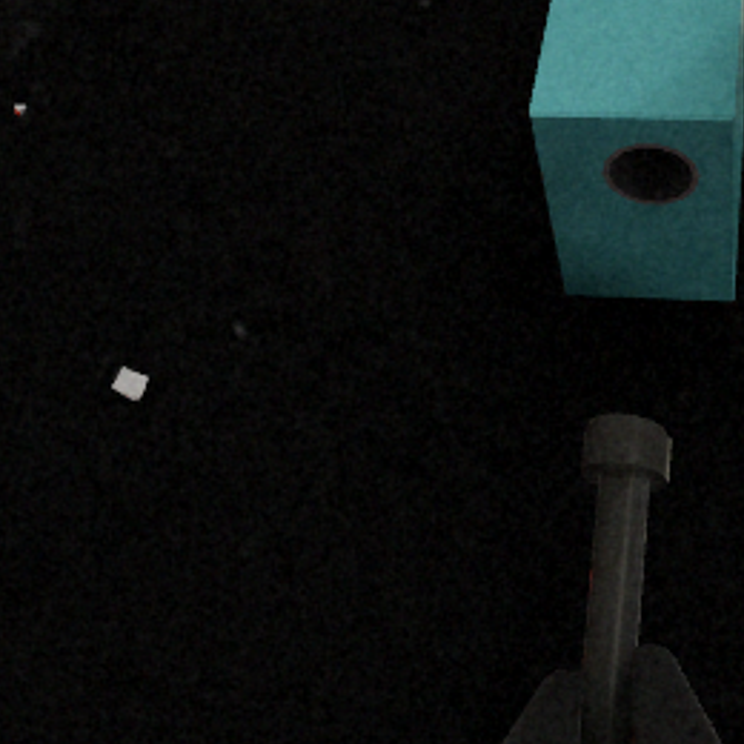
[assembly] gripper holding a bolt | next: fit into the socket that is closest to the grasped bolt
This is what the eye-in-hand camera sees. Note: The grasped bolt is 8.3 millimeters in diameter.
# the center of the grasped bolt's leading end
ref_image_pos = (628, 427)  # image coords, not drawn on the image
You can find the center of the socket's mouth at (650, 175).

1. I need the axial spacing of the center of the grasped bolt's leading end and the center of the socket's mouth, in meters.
0.030 m
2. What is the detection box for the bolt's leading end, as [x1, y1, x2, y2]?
[586, 410, 671, 443]
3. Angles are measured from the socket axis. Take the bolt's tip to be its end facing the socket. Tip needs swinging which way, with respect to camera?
Away from the camera.
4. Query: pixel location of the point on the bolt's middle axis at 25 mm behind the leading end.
(604, 688)
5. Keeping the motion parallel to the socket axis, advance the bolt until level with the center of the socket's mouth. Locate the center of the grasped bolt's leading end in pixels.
(654, 176)
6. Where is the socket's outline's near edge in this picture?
(653, 147)
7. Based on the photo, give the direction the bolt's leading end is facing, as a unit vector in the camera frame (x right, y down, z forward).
[0.07, -0.91, 0.41]
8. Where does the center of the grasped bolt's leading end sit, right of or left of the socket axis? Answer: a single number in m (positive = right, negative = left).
0.000
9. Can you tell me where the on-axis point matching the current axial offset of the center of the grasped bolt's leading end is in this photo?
(624, 426)
